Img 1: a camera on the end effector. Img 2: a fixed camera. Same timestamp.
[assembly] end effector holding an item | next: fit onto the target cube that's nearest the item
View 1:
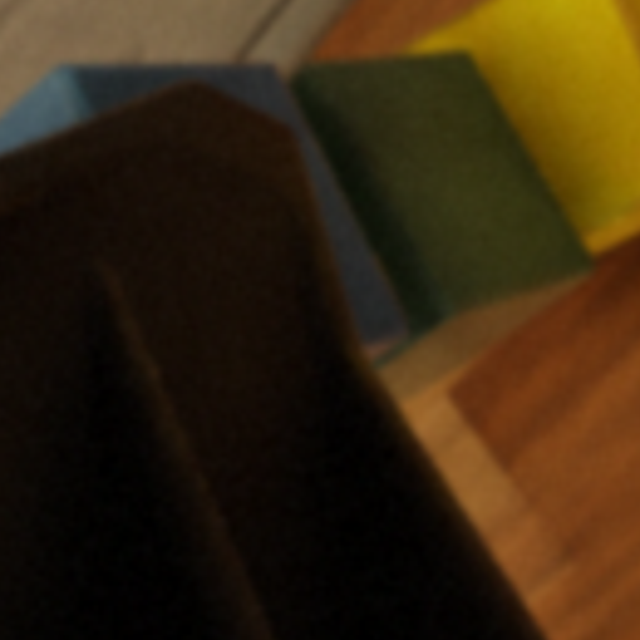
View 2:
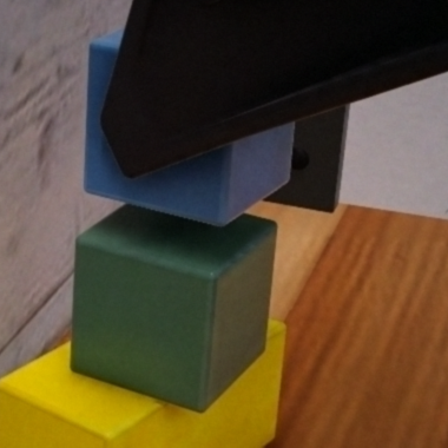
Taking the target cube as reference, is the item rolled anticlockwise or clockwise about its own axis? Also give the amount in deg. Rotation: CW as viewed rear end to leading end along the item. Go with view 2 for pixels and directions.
2° clockwise
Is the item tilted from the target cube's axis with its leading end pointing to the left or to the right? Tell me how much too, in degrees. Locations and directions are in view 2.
1° right
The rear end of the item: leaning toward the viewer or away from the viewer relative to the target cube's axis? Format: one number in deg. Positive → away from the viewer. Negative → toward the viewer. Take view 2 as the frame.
2
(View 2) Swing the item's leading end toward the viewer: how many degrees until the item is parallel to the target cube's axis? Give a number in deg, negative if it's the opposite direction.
-2
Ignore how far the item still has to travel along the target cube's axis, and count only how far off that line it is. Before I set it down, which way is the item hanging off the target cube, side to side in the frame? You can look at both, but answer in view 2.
Right
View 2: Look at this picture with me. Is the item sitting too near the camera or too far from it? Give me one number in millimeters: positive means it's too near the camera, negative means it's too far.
-1.1 mm
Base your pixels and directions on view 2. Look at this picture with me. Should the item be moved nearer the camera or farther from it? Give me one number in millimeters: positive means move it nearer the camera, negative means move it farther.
+1.1 mm
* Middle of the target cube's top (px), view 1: [280, 260]
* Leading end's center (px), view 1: [243, 267]
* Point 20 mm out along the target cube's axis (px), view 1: [141, 287]
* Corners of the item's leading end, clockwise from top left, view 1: [92, 209], [278, 56], [419, 332], [208, 466]
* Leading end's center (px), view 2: [187, 188]
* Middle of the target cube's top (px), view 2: [178, 227]
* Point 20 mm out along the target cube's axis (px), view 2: [185, 127]
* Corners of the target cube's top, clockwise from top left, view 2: [72, 235], [146, 185], [281, 219], [215, 275]
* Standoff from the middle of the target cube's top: 7.6 mm
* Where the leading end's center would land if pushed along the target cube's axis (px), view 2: [184, 225]
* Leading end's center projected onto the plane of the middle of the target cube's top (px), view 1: [293, 257]
